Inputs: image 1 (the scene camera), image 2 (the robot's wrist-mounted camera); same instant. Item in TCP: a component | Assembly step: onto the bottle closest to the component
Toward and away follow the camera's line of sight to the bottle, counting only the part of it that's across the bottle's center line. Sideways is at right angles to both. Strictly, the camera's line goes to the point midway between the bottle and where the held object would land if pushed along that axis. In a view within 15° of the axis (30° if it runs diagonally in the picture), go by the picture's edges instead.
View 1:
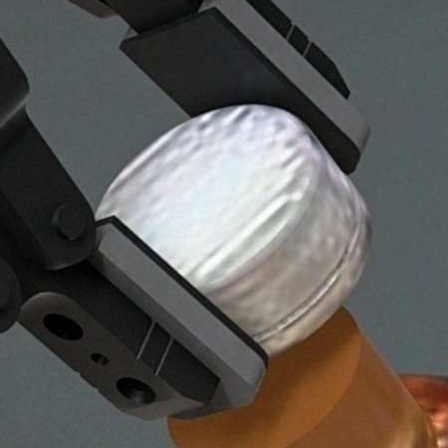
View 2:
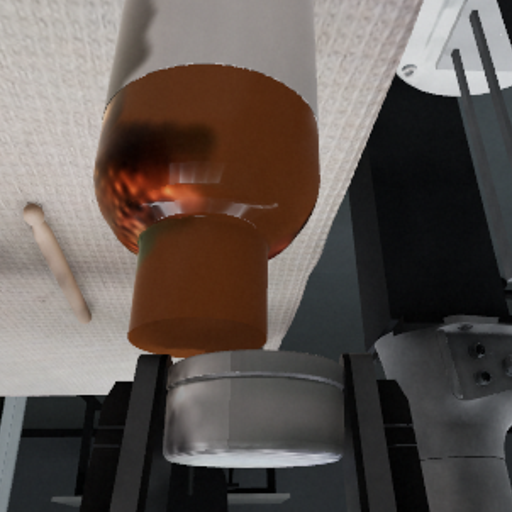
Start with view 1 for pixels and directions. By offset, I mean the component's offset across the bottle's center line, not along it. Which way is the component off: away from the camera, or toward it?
away

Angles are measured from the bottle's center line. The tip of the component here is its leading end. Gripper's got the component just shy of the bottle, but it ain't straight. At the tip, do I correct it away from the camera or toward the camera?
Toward

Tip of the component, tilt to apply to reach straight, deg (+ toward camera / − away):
2°

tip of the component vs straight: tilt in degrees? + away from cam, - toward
+2°

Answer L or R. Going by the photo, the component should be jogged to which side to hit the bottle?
L
